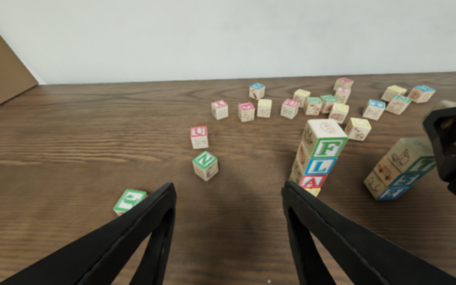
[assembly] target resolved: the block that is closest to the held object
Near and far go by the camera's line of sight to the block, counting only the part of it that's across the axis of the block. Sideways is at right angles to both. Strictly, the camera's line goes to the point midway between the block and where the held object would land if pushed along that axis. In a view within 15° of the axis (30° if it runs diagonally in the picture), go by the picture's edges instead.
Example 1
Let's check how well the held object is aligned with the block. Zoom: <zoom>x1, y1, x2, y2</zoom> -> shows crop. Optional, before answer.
<zoom>356, 90, 456, 190</zoom>
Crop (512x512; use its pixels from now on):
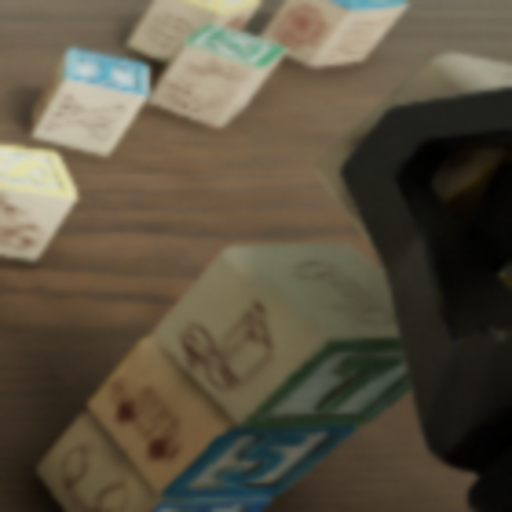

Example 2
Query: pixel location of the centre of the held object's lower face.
(422, 233)

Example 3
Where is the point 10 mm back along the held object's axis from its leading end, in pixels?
(471, 195)

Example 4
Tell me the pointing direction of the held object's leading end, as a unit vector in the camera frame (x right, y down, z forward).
[-0.09, 0.71, 0.70]

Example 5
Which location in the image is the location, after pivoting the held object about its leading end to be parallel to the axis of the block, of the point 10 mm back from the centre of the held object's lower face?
(463, 194)

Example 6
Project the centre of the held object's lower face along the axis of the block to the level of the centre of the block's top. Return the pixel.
(350, 303)

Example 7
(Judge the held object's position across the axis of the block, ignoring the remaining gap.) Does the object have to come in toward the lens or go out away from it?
out

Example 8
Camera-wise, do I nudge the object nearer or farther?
farther

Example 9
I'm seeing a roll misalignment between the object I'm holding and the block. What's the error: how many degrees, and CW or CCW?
20° CW

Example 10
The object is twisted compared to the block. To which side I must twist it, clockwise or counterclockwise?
Counterclockwise

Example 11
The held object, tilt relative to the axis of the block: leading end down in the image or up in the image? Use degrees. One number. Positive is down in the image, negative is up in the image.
-6

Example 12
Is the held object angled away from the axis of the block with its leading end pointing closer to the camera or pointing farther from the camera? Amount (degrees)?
4° closer

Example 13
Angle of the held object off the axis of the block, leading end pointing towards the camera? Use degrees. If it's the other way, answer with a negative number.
4
